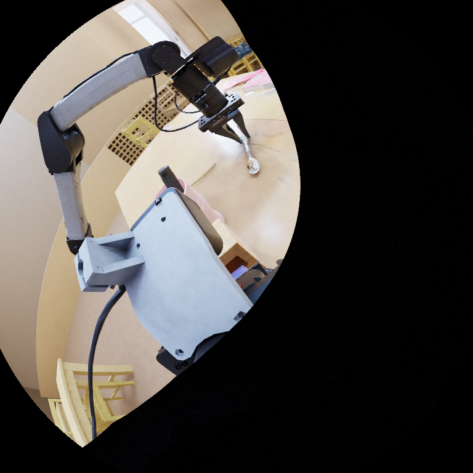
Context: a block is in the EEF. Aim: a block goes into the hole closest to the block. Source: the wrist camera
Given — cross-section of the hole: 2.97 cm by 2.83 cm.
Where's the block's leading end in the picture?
[236, 275]
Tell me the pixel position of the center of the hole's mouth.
[233, 268]
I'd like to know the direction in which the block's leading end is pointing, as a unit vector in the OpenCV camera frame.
[-0.49, -0.68, 0.54]
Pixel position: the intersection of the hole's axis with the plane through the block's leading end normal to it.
[236, 272]
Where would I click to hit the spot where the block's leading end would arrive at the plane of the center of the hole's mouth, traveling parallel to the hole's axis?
[234, 270]
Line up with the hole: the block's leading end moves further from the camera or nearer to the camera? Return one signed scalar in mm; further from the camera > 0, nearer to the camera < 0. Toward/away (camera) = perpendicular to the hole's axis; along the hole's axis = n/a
-5.6
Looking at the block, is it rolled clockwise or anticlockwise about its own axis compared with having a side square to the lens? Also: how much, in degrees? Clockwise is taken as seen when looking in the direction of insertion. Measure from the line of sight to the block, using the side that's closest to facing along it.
Anticlockwise, 11 degrees
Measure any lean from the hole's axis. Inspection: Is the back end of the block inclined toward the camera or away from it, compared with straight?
The back end is inclined 4° away from the camera.
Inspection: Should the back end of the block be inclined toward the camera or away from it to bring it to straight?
The back end should be inclined 4° toward the camera.
